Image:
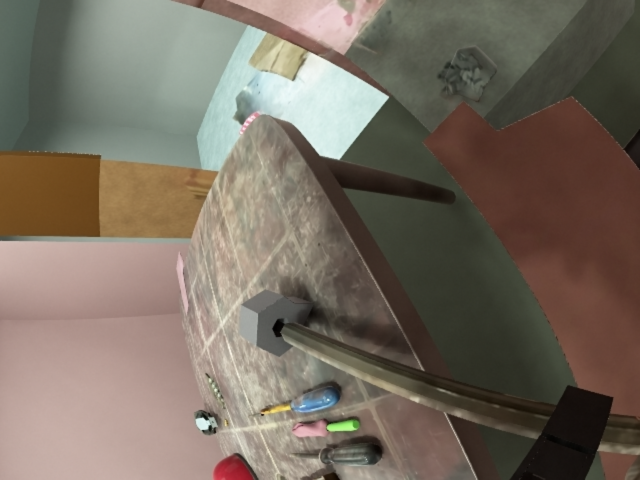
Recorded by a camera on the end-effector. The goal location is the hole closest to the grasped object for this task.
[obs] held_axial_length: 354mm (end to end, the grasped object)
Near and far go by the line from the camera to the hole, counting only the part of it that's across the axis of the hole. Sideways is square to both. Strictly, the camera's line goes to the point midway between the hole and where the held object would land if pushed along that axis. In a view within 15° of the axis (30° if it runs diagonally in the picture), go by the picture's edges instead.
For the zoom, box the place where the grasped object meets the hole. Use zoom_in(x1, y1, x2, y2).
zoom_in(260, 280, 360, 380)
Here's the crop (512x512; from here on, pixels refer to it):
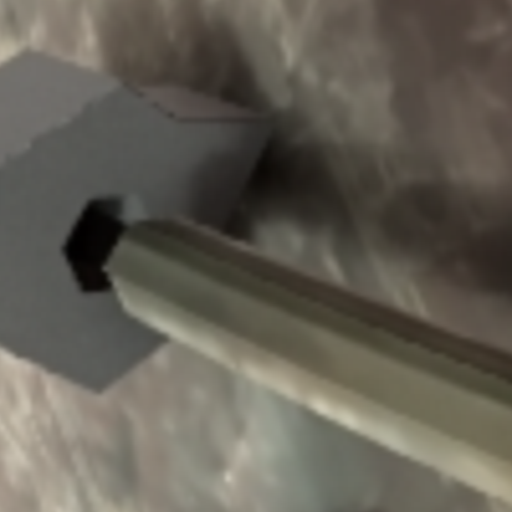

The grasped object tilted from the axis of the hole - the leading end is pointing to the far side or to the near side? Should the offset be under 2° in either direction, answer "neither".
neither

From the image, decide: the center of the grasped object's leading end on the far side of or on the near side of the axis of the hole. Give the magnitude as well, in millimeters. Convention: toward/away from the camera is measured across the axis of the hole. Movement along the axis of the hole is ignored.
2 mm to the far side
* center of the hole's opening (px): (110, 244)
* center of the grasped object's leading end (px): (146, 260)
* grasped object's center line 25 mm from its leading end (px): (225, 298)
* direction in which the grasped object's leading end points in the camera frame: [-0.67, -0.04, 0.74]
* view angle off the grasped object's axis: 41°
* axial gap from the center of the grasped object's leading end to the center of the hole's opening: 10 mm
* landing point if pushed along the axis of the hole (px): (116, 245)
